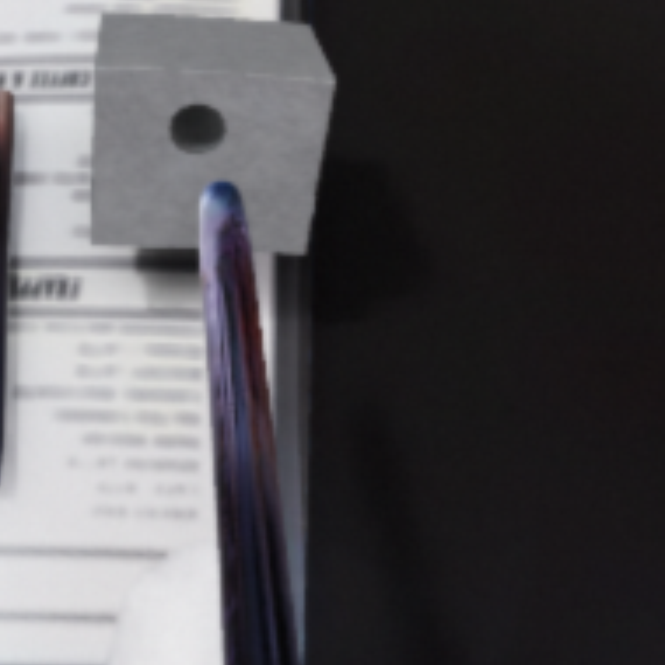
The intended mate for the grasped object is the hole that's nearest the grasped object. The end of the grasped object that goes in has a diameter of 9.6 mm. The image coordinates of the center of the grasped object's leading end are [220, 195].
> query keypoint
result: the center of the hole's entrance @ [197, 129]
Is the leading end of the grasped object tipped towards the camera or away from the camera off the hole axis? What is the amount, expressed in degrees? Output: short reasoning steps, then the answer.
If it were straight, the grasped object would be seen about 28° from end-on
It's seen about 33° from end-on
Its tail end leans 33 - 28 = 5° away from the camera, so its leading end points towards the camera
Answer: Towards, 5 degrees
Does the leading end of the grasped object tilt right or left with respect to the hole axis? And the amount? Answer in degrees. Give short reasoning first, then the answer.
Leading end at [220, 195]
50 mm back along its center line: [236, 363]
If it were straight, that would be at [241, 342]
The difference has a component of 6.9 px left
At about 6.32 px/mm, that's 6.9 / 6.32 = 1.1 mm
Its tail end leans asin(1.1 / 50) = 1° that way, so its leading end points right
Answer: Right, 1 degree
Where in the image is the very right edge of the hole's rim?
[226, 126]
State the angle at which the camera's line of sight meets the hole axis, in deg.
24 degrees
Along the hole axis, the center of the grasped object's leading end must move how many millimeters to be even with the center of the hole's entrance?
35.1 mm
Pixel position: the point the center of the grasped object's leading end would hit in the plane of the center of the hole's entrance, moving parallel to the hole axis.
[210, 125]
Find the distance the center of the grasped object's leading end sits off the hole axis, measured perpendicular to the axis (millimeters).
3.0 mm
